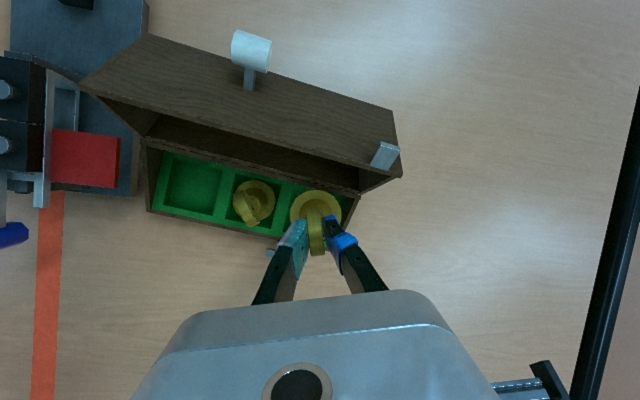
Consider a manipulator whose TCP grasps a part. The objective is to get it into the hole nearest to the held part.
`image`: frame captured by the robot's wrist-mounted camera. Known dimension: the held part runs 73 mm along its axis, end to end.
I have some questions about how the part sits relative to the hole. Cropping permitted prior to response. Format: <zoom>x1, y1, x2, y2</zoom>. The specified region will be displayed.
<zoom>230, 150, 360, 280</zoom>
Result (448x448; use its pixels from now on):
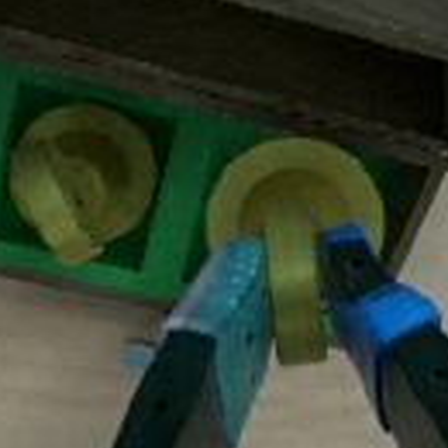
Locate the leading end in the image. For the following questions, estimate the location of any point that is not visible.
(294, 220)
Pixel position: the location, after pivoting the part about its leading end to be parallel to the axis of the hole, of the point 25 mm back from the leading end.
(309, 239)
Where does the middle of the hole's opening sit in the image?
(274, 224)
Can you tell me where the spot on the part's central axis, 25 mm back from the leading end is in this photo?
(294, 241)
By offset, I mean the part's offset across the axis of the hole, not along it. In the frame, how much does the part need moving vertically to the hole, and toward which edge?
8.2 mm, toward the bottom edge
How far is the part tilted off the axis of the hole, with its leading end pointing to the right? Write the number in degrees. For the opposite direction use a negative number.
7
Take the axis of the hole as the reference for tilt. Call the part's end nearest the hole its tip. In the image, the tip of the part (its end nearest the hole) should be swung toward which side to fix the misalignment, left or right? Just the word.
left
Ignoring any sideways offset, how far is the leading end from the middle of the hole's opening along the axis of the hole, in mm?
Can't tell exactly from nearly end-on: about 31 to 58 mm. A side view would help.
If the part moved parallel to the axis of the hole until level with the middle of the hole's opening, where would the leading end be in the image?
(275, 194)
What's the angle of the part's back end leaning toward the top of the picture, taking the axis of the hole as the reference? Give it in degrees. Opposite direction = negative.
-1
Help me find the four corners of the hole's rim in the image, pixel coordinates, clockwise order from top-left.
(217, 129), (368, 167), (329, 315), (179, 281)
